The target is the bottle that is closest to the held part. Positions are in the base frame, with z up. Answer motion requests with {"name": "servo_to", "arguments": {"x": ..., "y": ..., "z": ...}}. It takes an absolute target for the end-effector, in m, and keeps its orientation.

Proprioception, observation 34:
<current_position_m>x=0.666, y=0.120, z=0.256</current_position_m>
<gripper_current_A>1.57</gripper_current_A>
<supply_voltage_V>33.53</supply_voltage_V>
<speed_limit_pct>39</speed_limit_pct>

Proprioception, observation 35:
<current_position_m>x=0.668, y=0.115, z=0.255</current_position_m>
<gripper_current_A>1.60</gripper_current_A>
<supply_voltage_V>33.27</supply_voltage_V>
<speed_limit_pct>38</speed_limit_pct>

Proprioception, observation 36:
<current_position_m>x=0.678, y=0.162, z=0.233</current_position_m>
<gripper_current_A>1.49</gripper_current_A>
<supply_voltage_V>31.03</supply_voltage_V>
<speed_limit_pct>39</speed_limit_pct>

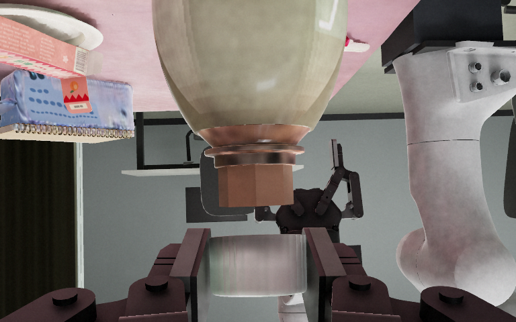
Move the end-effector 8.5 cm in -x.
{"name": "servo_to", "arguments": {"x": 0.593, "y": 0.162, "z": 0.233}}

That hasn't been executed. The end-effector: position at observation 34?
x=0.666, y=0.120, z=0.256
